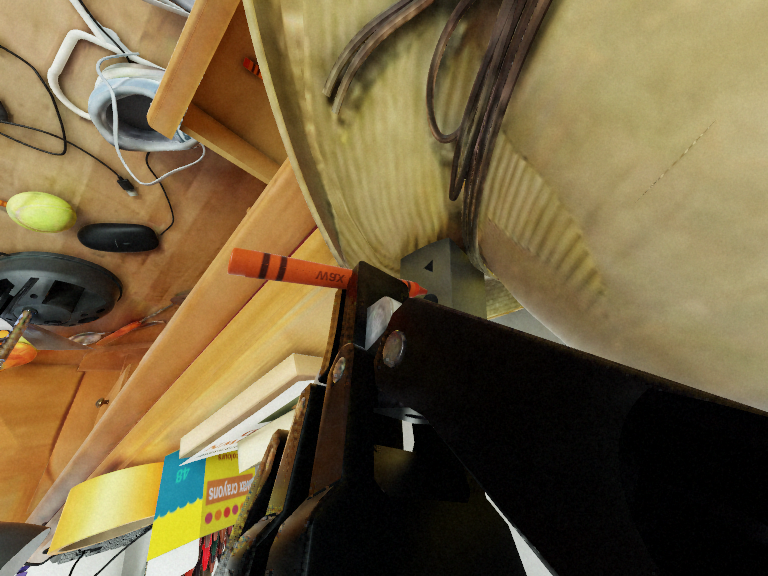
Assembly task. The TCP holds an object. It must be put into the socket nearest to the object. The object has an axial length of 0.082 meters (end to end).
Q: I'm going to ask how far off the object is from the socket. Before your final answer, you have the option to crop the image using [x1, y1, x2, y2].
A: [390, 250, 490, 350]
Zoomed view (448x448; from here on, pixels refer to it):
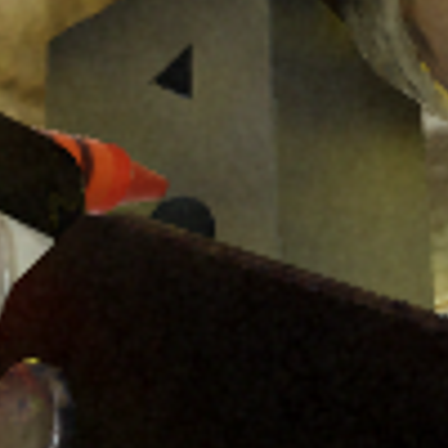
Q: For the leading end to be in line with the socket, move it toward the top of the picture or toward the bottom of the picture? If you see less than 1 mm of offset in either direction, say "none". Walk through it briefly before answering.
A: Leading end at [161, 188], socket at [179, 231]
Gap along the axis ≈ 7.8 mm
Pushed straight in, it lands at [204, 198]
Its miss has a component of 37.7 px toward the top of the picture
Scale that way ≈ 8.74 px/mm
Offset = 37.7 / 8.74 = 4.3 mm
Final answer: down
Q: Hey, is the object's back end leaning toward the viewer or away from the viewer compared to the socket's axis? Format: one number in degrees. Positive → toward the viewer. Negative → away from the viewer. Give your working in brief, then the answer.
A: If it were straight, the object would be seen about 40° from end-on
It's seen about 38° from end-on
Its back end leans 40 - 38 = 2° toward the viewer, so its leading end points away from the viewer
Final answer: 2
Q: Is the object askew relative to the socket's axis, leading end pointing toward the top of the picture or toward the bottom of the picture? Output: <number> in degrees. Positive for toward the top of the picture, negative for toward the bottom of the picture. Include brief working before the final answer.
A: Leading end at [161, 188]
10 mm back along its center line: [100, 178]
If it were straight, that would be at [99, 172]
The difference has a component of 5.2 px toward the bottom of the picture
At about 9.75 px/mm, that's 5.2 / 9.75 = 0.5 mm
Its back end leans asin(0.5 / 10) = 3° that way, so its leading end points toward the top of the picture
Final answer: 3
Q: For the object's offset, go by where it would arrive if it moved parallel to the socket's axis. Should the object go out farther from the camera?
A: Yes
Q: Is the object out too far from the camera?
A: No
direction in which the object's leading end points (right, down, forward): [0.74, 0.11, 0.67]
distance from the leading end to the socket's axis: 5.0 mm
